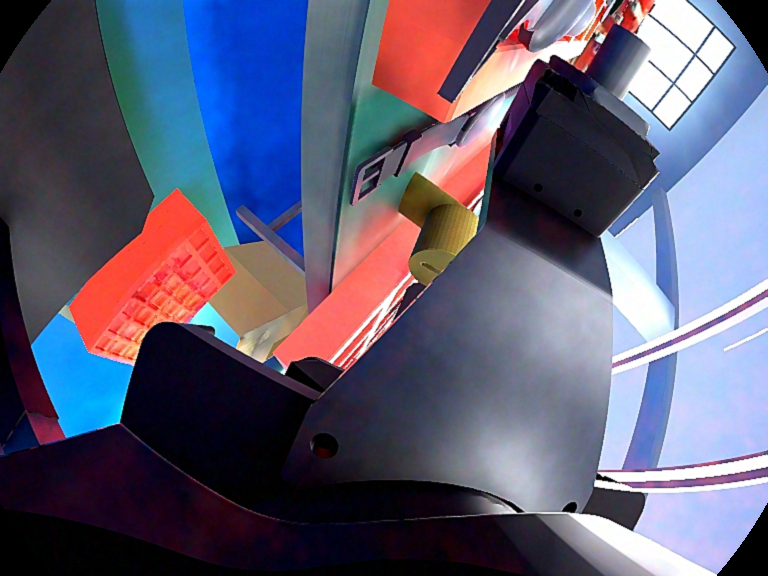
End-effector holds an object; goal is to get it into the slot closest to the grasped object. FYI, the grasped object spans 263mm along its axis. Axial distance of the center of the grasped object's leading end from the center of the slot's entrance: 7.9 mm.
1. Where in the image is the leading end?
[426, 287]
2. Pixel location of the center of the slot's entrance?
[440, 272]
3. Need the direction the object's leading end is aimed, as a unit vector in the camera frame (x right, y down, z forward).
[0.33, -0.79, 0.52]
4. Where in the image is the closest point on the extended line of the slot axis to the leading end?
[436, 284]
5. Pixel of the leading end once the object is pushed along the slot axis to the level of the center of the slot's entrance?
[430, 276]
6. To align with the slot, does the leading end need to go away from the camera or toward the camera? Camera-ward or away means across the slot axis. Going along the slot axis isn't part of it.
toward
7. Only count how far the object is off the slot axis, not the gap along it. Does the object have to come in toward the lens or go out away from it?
in
